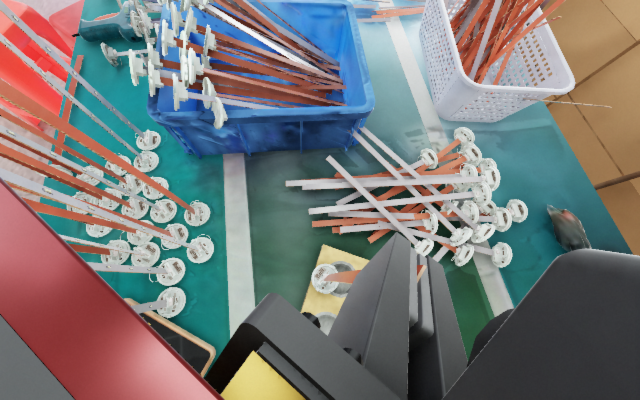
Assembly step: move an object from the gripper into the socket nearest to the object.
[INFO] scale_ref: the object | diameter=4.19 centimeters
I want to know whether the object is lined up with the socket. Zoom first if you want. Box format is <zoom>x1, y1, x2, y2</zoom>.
<zoom>260, 230, 360, 330</zoom>
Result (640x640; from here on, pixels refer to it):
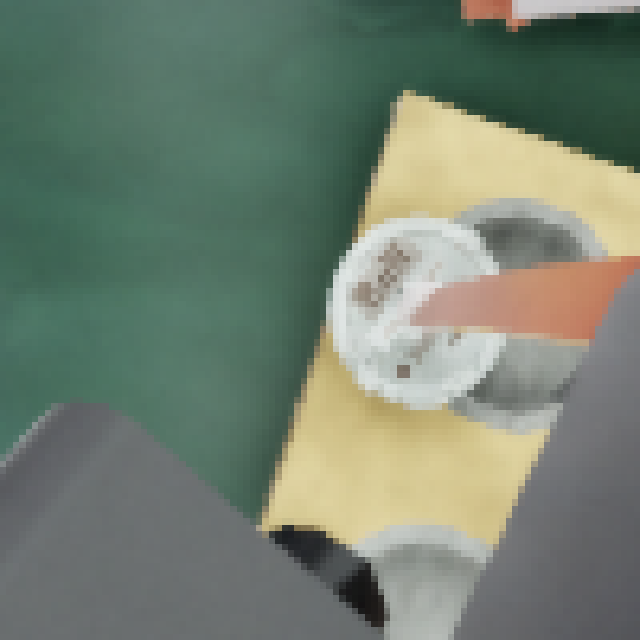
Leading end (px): (418,308)
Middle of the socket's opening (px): (517,311)
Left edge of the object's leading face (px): (329,308)
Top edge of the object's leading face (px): (417,216)
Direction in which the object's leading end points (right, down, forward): [-0.06, 0.32, 0.95]
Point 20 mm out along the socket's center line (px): (531,312)
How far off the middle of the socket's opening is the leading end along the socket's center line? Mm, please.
Can't tell exactly from nearly end-on: roughly 0 to 15 mm. A side view would help.
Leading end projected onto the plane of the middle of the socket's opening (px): (414,308)
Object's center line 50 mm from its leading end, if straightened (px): (442,308)
